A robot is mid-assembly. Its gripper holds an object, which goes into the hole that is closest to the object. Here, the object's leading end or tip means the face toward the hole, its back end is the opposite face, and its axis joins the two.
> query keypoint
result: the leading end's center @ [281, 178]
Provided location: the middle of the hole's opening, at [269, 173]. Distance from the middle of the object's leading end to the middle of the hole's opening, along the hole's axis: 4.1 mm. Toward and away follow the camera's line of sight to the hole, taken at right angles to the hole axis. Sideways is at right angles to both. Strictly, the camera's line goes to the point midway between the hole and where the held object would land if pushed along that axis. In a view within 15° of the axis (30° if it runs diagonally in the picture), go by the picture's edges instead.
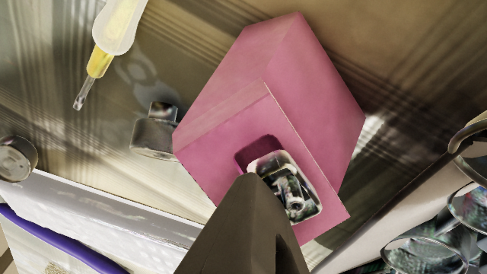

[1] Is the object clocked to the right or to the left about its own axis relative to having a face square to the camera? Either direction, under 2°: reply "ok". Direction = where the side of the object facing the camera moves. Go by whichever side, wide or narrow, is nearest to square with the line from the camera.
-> left

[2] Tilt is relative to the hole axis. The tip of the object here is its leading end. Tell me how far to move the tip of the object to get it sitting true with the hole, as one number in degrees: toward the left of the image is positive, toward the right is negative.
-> 6.9°

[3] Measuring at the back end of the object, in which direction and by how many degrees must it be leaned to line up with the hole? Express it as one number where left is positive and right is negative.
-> -6.9°

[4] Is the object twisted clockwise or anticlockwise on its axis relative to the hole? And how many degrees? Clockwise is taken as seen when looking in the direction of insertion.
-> 0.4° anticlockwise

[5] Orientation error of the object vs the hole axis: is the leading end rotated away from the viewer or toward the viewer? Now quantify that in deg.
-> 9.8° toward

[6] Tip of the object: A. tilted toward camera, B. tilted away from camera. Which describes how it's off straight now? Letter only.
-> A

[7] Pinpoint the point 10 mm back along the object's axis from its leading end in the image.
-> [288, 207]

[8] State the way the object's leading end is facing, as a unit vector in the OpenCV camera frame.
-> [-0.10, -0.60, 0.80]

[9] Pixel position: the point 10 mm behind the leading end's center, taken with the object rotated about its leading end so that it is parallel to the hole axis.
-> [291, 200]

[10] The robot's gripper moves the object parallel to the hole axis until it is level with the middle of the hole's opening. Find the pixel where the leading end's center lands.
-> [278, 170]

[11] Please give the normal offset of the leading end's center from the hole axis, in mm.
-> 2
